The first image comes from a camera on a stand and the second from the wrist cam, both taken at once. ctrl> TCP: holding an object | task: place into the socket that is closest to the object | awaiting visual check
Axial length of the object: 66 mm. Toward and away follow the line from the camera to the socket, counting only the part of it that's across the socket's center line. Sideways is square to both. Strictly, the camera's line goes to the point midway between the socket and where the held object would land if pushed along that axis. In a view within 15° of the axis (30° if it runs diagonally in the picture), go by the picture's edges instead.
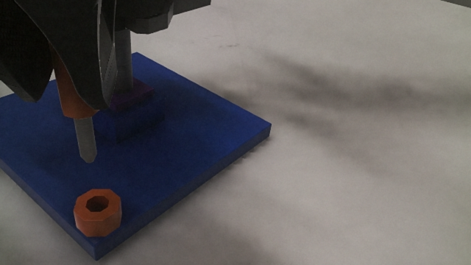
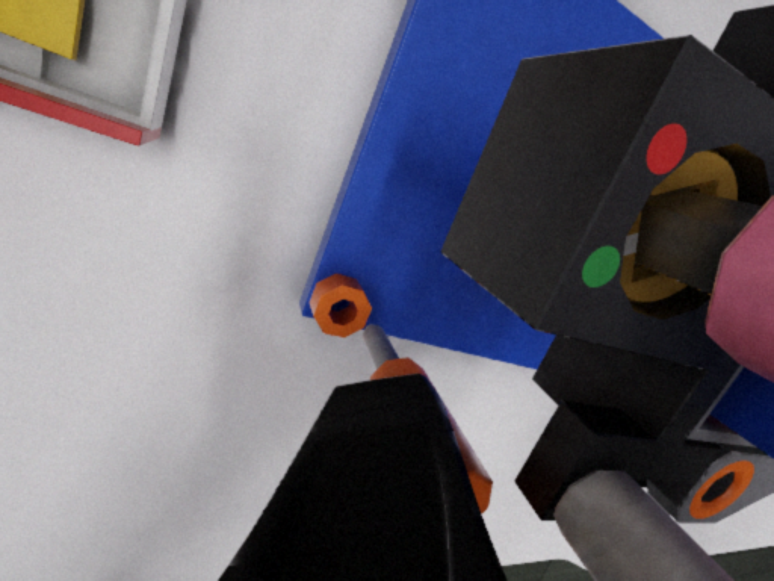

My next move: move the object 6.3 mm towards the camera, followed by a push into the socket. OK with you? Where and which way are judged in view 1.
Yes. It's already straight, so go ahead.
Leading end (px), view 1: (89, 160)
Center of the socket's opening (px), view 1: (97, 203)
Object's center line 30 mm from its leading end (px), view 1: (80, 105)
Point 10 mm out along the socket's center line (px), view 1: (95, 188)
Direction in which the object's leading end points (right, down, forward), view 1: [-0.10, 0.79, 0.60]
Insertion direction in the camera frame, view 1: [-0.12, 0.80, 0.59]
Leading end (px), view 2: (370, 328)
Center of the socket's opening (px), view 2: (343, 312)
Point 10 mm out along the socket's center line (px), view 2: (349, 325)
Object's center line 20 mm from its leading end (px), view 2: (387, 363)
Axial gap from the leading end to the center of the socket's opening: 21.6 mm
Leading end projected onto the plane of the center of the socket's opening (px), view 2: (355, 300)
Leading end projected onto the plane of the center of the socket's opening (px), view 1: (94, 194)

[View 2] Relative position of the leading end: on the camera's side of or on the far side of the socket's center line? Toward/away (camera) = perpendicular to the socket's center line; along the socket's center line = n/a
Camera's side

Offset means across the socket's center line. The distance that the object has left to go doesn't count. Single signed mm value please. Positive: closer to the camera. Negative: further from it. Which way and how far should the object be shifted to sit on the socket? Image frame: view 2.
-2.5
